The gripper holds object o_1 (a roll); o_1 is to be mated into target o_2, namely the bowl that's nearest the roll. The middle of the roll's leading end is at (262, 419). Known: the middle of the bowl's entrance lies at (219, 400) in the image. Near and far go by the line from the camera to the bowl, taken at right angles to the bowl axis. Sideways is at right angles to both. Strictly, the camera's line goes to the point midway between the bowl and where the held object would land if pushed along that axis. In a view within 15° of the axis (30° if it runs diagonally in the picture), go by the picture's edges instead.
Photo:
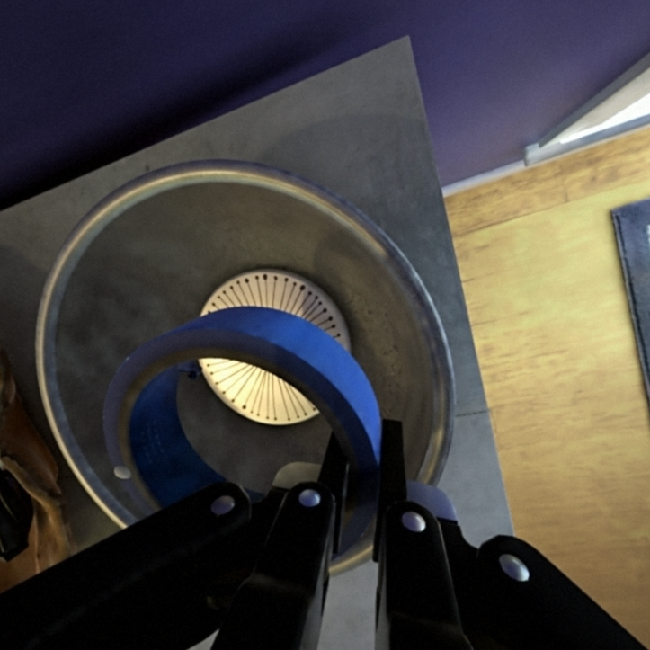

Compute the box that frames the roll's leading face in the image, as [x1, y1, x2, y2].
[156, 306, 380, 512]
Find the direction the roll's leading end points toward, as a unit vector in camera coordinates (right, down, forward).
[0.18, -0.28, 0.94]
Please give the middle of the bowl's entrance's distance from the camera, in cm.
14.4 cm
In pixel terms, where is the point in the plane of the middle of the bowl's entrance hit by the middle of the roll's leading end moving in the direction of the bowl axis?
(270, 409)
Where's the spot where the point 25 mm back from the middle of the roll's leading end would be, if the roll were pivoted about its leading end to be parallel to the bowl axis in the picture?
(230, 459)
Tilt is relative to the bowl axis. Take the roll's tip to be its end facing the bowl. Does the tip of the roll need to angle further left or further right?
Further right
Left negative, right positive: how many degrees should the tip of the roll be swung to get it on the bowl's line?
4°
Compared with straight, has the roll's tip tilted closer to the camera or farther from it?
Closer to the camera.
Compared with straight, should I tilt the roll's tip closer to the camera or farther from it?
Farther from the camera.
